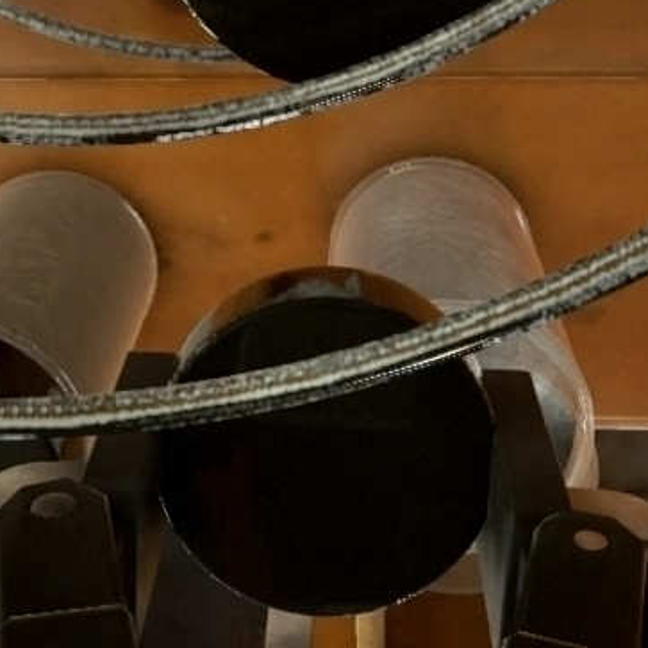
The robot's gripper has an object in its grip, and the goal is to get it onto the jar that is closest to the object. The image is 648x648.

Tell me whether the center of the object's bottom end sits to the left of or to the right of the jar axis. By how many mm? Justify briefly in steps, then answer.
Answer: Leading end at (326, 419), jar at (461, 477)
Gap along the axis ≈ 9.8 mm
Pushed straight on, it lands at (328, 384)
Its miss has a component of 127.8 px left
Scale that way ≈ 6.89 px/mm
Offset = 127.8 / 6.89 = 18.5 mm
So: 18.5 mm left
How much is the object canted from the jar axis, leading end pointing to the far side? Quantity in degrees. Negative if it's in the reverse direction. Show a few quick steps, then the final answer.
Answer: If it were straight, the object would be seen about 30° from end-on
It's seen about 25° from end-on
Its rear end leans 30 - 25 = 5° to the near side, so its leading end points to the far side
So: 5
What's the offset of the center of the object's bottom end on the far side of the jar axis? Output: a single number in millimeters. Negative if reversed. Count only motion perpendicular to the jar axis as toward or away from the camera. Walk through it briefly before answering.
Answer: Leading end at (326, 419), jar at (461, 477)
Gap along the axis ≈ 9.8 mm
Pushed straight on, it lands at (328, 384)
Its miss has a component of 98.0 px to the near side
Scale that way ≈ 6.13 px/mm
Offset = 98.0 / 6.13 = 16.0 mm
So: -16.0
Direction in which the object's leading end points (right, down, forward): [0.04, -0.19, 0.98]
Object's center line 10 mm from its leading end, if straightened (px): (324, 459)
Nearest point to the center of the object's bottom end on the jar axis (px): (466, 517)
